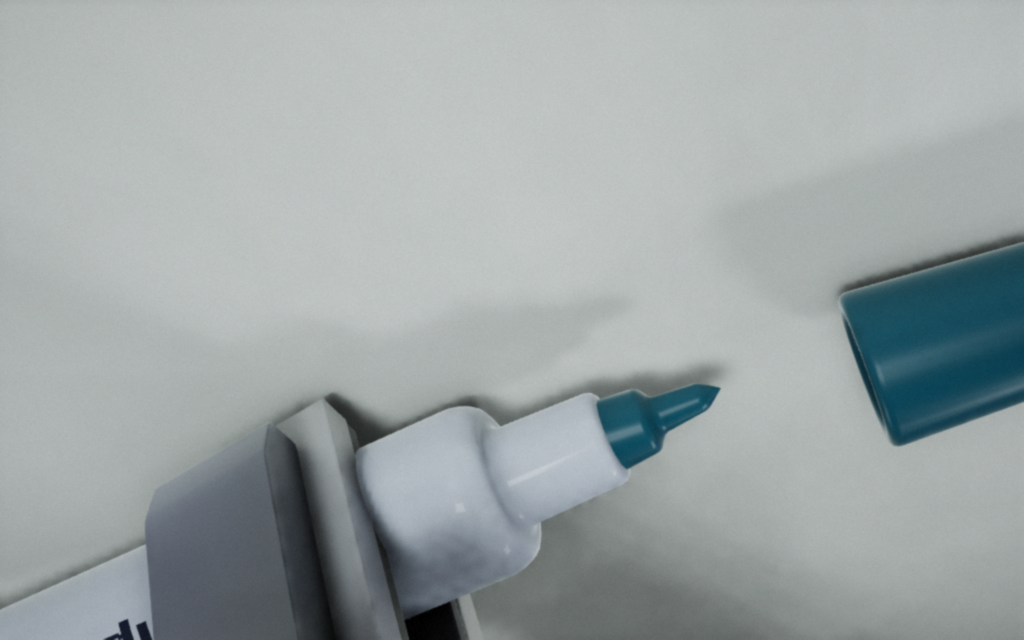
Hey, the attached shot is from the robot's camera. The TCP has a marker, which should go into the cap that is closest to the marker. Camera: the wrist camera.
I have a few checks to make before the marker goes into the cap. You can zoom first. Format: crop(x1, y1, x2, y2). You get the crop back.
crop(410, 30, 1010, 630)
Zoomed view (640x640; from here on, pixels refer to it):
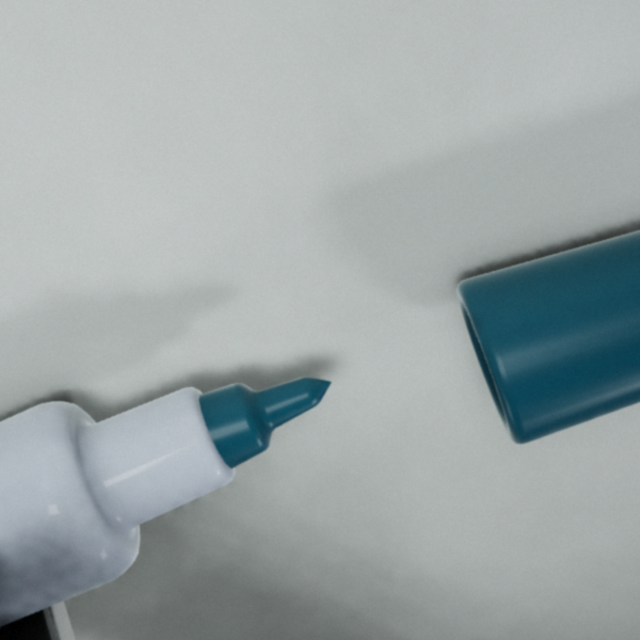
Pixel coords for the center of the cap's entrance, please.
(483, 364)
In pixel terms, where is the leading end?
(331, 381)
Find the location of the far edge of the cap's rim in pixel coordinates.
(480, 364)
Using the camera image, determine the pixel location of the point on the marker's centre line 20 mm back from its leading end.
(142, 463)
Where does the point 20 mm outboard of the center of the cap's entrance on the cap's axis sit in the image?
(279, 429)
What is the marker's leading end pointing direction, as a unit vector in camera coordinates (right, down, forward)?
[0.89, -0.41, -0.21]
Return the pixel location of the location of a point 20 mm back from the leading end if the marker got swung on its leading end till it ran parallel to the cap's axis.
(135, 445)
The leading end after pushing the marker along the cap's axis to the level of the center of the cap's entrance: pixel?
(474, 335)
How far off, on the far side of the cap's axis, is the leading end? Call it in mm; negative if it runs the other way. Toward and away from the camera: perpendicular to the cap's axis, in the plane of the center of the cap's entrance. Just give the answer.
-2
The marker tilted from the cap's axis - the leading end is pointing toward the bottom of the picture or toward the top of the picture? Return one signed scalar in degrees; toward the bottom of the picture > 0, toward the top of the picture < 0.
-5
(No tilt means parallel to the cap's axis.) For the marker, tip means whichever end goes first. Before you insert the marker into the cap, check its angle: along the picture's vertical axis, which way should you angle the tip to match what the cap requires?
Down
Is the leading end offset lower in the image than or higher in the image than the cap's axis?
higher
